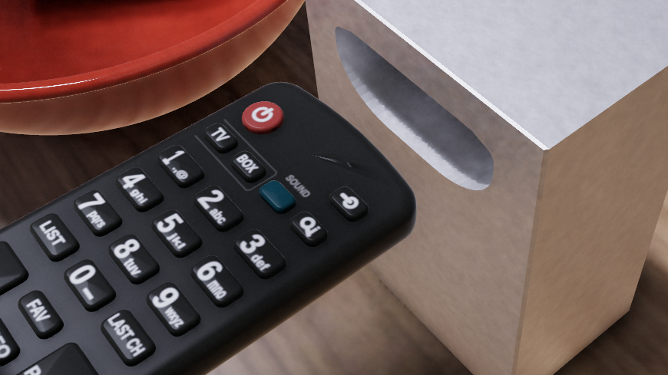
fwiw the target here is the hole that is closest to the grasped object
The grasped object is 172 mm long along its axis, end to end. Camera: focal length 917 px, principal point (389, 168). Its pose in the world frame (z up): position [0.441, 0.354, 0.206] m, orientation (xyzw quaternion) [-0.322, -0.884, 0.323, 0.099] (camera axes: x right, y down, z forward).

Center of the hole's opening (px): (409, 114)
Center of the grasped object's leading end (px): (362, 147)
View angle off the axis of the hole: 65°
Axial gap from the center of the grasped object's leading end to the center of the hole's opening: 9 mm
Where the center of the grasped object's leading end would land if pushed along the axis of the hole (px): (398, 124)
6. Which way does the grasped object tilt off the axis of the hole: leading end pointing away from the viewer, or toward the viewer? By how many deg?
0°
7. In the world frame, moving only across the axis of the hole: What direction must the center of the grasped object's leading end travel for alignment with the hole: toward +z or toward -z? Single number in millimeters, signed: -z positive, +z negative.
-6
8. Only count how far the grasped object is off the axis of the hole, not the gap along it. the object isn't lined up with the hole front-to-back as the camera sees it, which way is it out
back, away from the camera
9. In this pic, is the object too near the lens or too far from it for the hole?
Too far
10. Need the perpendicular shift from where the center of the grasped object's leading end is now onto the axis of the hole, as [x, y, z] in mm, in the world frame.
[0.0, 3.5, 5.7]
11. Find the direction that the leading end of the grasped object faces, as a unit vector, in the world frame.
[-1.00, 0.00, 0.01]
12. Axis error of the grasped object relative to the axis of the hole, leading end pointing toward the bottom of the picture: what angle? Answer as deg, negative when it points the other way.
-1
